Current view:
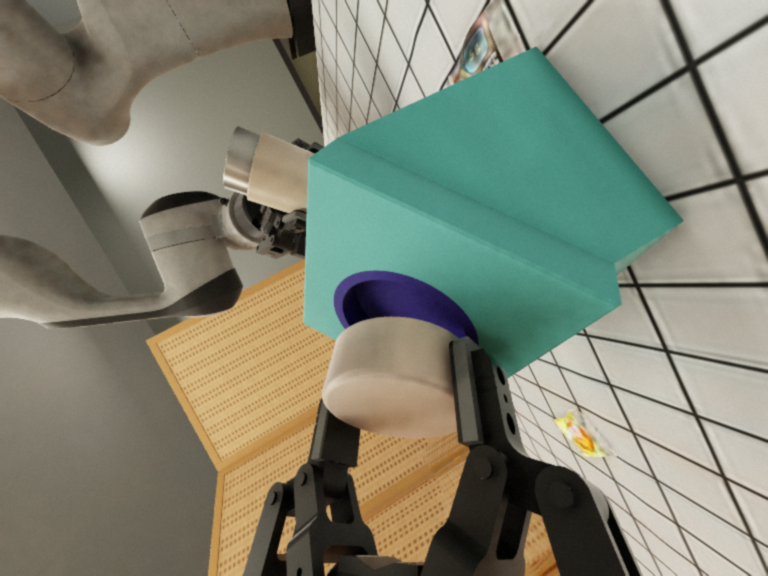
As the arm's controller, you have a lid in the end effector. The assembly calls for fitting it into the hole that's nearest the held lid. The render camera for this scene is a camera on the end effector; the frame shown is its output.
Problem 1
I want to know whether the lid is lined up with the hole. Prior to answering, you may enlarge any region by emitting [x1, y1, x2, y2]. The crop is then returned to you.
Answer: [270, 210, 540, 480]
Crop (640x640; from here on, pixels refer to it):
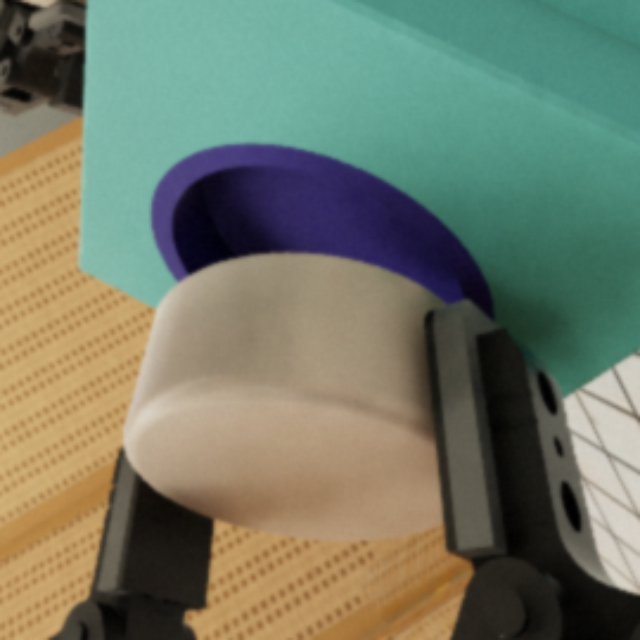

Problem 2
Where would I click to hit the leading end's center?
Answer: (309, 351)

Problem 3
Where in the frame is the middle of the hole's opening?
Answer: (309, 282)

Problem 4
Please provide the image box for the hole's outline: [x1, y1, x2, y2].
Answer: [172, 166, 466, 374]

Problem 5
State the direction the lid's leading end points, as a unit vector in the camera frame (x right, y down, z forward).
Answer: [0.12, -0.71, 0.69]

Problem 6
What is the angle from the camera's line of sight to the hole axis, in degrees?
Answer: 56.3 deg

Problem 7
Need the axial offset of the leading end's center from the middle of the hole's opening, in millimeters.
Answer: 15.2 mm

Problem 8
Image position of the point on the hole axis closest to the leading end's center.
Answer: (283, 339)

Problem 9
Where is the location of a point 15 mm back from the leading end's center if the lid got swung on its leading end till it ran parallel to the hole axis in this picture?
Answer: (281, 416)

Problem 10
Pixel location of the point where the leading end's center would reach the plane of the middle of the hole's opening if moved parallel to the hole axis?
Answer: (334, 293)

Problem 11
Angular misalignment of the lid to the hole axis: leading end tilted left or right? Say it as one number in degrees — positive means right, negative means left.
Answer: -15.2

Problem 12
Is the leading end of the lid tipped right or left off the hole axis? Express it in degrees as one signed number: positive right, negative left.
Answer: -15.2

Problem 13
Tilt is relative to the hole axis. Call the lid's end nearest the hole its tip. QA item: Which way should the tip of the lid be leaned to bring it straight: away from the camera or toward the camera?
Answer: The tip should be leaned 3.9° toward the camera.

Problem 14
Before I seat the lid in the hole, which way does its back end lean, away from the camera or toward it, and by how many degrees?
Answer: Toward the camera, by 3.9 degrees.

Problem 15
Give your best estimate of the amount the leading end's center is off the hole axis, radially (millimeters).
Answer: 5.9 mm
